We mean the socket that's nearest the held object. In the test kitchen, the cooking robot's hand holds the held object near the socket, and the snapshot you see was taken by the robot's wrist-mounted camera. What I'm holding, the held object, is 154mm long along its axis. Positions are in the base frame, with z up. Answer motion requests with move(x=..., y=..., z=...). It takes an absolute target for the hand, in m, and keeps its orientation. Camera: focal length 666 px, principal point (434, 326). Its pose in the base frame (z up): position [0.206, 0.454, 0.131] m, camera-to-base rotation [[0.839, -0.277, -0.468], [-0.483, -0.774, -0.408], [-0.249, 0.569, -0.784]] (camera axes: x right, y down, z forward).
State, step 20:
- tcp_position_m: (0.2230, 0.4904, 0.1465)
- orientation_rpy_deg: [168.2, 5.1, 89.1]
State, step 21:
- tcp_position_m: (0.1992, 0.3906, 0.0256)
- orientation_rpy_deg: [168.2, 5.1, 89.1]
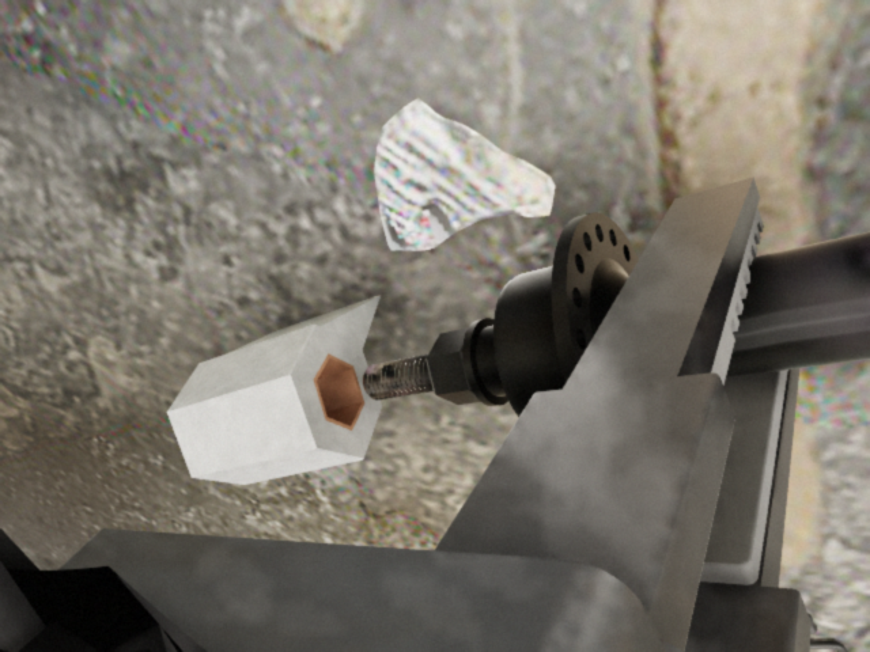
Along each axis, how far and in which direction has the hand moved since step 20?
(-0.0238, -0.0998, -0.1209)

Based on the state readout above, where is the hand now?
(0.1992, 0.3906, 0.0256)

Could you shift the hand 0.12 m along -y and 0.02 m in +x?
move(x=0.2192, y=0.2706, z=0.0256)

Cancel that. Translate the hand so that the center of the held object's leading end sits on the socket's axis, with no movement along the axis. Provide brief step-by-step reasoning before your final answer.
Now at (0.1992, 0.3906, 0.0256)
Move by (0.0000, 0.0016, 0.0027)
x: 0.1992 + 0.0000 = 0.1992
y: 0.3906 + 0.0016 = 0.3922
z: 0.0256 + 0.0027 = 0.0283
So: move(x=0.1992, y=0.3922, z=0.0283)

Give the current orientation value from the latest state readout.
[168.2, 5.1, 89.1]
